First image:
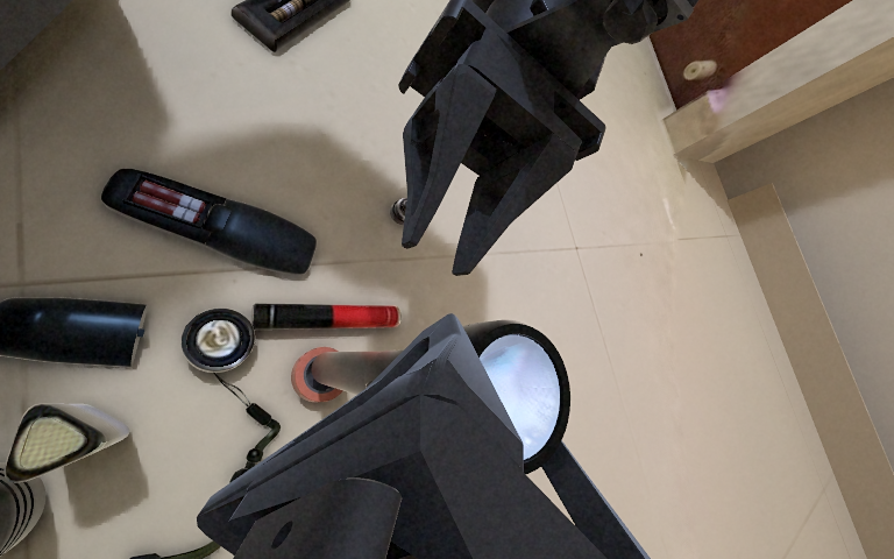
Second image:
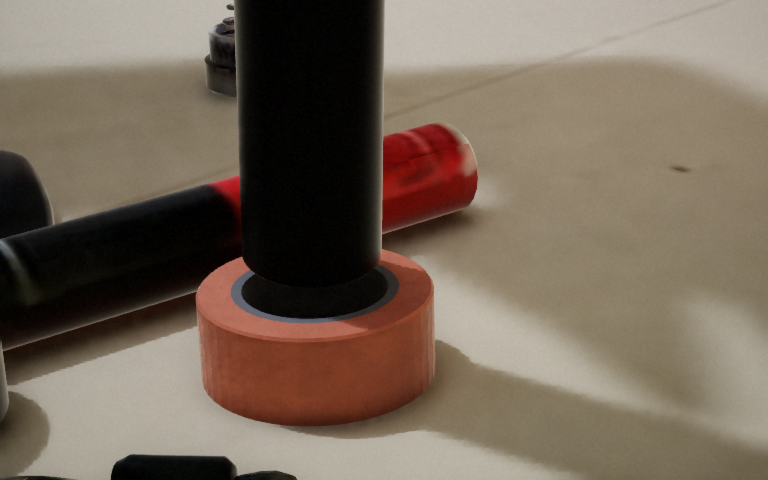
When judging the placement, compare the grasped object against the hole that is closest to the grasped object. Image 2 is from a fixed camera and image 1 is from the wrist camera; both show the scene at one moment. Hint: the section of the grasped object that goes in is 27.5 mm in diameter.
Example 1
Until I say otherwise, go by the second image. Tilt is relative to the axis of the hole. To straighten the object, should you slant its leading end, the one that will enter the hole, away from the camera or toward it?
toward
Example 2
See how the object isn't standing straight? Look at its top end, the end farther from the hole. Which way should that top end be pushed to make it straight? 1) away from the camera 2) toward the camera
1
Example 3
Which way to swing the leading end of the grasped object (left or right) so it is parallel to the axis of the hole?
Right
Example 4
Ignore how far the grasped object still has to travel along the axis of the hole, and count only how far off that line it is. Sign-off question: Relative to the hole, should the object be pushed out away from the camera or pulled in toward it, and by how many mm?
In toward the camera, 5.1 mm
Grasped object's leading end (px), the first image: (327, 367)
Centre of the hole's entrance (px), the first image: (323, 373)
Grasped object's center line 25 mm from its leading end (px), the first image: (335, 369)
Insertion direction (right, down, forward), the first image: [-0.53, 0.27, 0.81]
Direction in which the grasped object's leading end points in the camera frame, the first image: [-0.51, 0.17, 0.85]
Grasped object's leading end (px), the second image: (312, 254)
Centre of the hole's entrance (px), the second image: (314, 287)
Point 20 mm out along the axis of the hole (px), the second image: (310, 192)
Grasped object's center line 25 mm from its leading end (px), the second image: (310, 139)
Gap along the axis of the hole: 4.9 mm
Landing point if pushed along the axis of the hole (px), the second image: (313, 277)
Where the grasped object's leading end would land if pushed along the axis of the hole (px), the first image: (326, 368)
